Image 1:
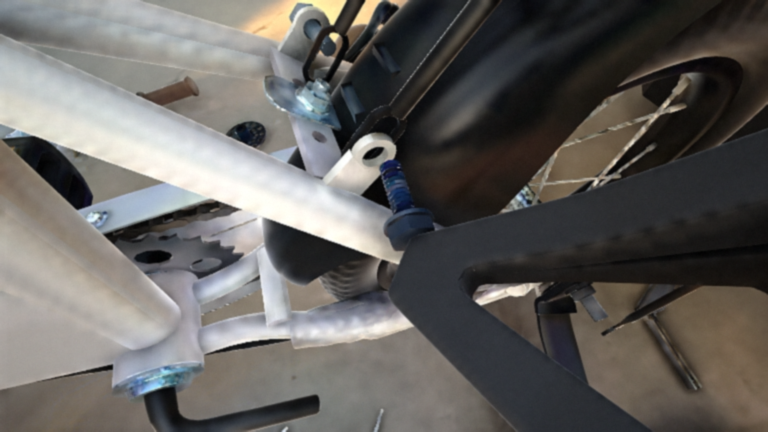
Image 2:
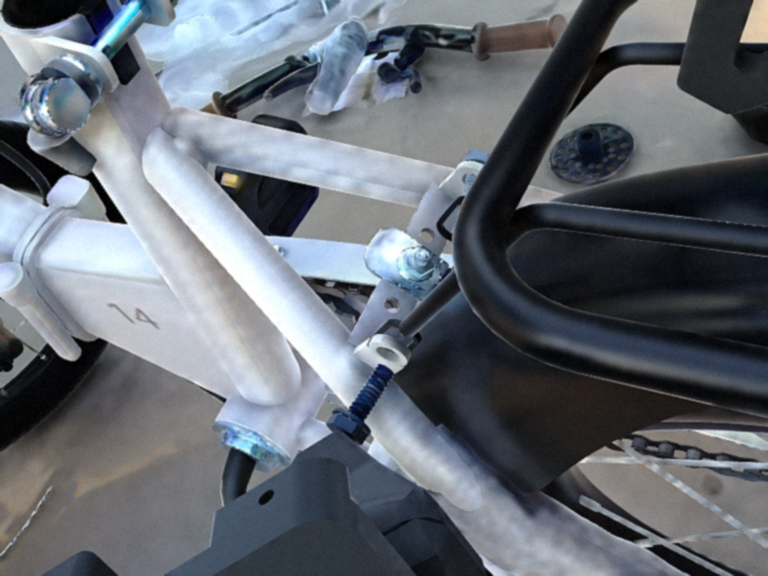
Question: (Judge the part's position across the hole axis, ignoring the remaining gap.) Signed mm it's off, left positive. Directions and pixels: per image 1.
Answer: -2.2 mm
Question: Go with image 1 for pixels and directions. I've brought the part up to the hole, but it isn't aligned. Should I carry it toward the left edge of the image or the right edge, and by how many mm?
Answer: The left edge, 2.2 mm
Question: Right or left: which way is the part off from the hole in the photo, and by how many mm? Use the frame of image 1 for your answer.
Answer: Right, 2.2 mm
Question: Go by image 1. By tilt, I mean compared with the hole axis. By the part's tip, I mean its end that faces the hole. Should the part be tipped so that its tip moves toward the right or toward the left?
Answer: Its tip should move toward the left.
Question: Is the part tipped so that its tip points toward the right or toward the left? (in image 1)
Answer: Its tip points toward the right.
